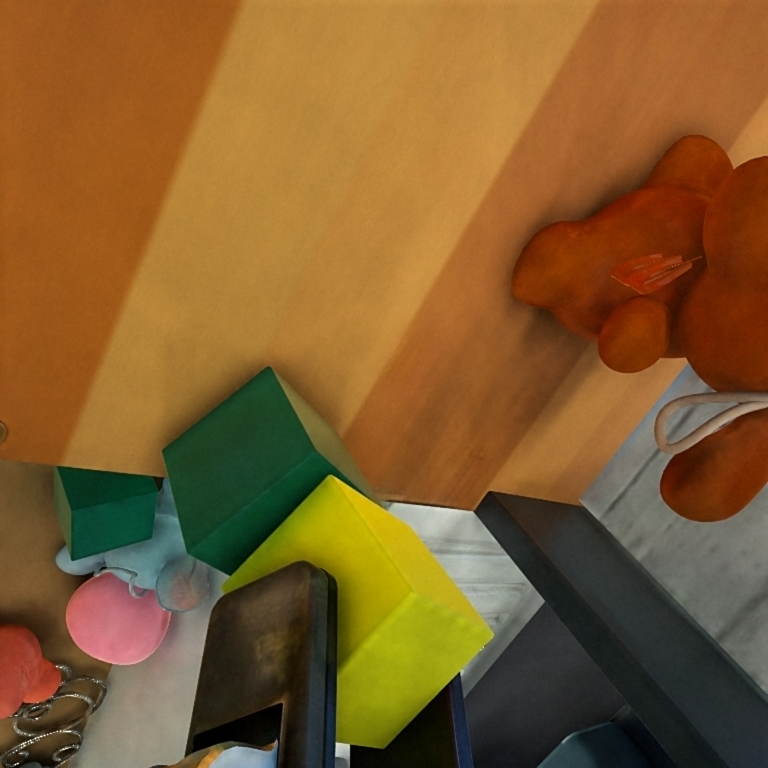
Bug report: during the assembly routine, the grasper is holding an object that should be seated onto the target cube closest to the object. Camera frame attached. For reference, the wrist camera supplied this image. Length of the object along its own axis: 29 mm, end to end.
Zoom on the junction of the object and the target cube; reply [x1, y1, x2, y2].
[140, 320, 500, 680]
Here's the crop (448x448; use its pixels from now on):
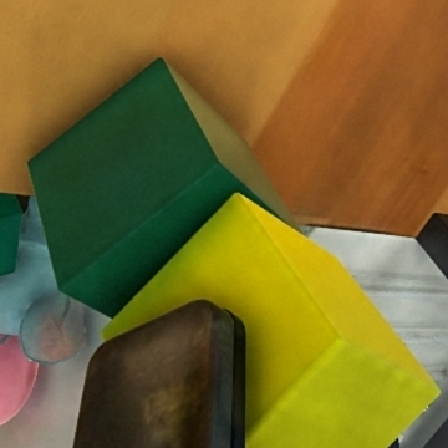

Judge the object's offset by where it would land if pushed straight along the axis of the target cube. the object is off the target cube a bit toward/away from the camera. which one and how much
away, 6.5 mm

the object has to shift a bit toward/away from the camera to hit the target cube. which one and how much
toward, 6.5 mm

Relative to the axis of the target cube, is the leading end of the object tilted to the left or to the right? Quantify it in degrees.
Left, 4°

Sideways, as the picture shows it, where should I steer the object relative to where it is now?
Further left

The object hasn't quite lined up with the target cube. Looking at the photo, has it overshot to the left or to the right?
It has overshot to the right.

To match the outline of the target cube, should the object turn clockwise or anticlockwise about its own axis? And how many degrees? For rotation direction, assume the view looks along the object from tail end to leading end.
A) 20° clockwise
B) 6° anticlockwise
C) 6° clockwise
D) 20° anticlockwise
C

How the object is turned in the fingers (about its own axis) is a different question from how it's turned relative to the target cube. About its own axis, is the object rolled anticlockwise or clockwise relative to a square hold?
Anticlockwise

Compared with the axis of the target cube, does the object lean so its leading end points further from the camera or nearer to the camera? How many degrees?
Further, 2°

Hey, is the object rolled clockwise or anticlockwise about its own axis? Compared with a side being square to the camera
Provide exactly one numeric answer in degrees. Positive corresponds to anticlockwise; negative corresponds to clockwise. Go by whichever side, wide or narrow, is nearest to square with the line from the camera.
21

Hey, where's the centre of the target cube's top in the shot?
(195, 267)

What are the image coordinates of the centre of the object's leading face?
(227, 290)

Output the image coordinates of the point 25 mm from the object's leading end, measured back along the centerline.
(303, 421)

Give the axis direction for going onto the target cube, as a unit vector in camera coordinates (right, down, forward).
[-0.43, -0.55, 0.72]

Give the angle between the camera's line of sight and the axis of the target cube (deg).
52°

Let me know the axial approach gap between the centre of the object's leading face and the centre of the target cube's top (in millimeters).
1.9 mm

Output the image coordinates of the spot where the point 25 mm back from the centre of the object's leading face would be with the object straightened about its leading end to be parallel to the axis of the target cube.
(293, 432)

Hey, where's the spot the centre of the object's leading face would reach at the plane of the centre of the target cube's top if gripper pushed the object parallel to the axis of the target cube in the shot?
(223, 281)

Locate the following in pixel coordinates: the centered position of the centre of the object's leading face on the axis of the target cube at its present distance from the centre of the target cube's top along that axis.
(199, 276)
